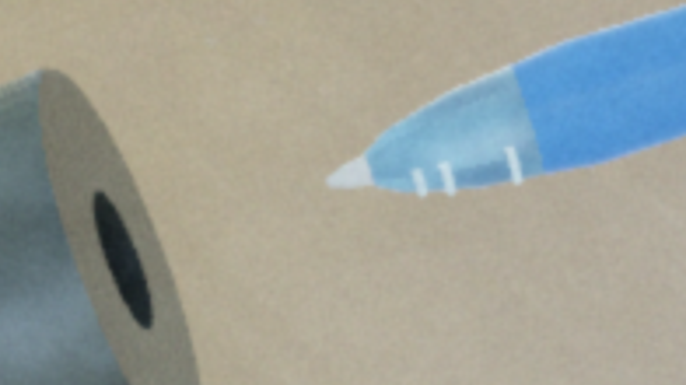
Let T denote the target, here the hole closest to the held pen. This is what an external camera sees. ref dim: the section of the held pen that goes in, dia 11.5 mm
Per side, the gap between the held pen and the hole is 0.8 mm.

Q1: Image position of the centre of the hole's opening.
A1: (123, 259)
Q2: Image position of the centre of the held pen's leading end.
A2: (327, 182)
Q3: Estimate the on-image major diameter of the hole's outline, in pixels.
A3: 148 px
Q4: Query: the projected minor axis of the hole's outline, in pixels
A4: 31 px
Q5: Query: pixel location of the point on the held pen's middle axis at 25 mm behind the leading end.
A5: (590, 100)
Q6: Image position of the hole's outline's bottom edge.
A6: (149, 329)
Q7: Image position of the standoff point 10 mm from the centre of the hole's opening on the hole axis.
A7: (226, 219)
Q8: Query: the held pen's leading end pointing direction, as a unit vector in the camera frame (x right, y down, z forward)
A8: [-0.95, 0.29, -0.06]
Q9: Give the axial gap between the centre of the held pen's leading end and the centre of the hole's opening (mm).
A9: 18.6 mm
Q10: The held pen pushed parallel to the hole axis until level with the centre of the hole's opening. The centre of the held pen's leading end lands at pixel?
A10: (137, 256)
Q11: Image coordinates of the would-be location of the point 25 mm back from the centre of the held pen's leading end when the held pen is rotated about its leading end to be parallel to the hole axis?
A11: (584, 83)
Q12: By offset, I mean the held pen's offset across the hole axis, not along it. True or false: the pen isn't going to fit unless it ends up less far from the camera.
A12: True
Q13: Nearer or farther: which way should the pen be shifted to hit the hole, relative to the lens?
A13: Nearer
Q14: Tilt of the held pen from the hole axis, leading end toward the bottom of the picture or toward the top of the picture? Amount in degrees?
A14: Up, 4°
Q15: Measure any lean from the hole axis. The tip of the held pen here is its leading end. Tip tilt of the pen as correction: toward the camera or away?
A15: As correction, the tip should be tilted 9° away from the camera.
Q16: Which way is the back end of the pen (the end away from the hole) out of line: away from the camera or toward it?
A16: Away from the camera
